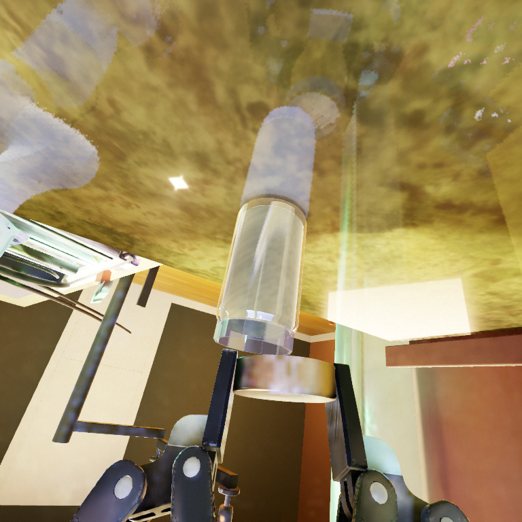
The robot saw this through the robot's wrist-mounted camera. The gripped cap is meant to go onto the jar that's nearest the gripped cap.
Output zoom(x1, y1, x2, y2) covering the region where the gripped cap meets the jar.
zoom(180, 170, 470, 460)
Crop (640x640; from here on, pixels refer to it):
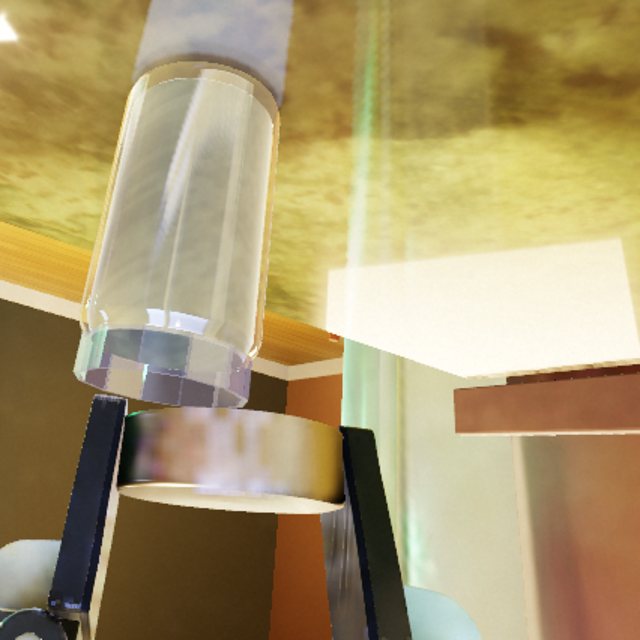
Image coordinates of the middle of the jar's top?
(160, 390)
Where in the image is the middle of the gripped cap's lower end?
(229, 432)
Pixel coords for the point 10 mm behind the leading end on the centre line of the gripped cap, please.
(227, 485)
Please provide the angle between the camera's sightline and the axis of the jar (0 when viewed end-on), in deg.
81.0
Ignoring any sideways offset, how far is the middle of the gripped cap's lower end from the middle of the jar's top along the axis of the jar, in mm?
7.1 mm
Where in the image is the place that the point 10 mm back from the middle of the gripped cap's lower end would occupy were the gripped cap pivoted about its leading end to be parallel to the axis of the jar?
(223, 485)
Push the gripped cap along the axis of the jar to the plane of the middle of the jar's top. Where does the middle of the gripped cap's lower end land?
(233, 396)
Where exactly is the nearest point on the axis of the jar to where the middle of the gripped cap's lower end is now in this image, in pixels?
(154, 424)
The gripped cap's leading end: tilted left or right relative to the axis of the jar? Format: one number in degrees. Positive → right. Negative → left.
-4.4
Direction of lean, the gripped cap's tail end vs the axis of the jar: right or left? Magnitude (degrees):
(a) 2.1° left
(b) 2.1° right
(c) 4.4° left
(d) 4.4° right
d
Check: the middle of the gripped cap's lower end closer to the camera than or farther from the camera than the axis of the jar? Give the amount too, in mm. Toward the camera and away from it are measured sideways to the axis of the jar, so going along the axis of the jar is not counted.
7.6 mm closer
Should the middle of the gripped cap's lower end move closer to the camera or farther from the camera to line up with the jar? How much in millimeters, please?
7.6 mm farther
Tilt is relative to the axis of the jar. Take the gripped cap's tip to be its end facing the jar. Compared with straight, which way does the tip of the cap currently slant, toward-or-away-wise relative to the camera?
Away from the camera
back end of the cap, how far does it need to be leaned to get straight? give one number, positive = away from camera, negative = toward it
+3.9°
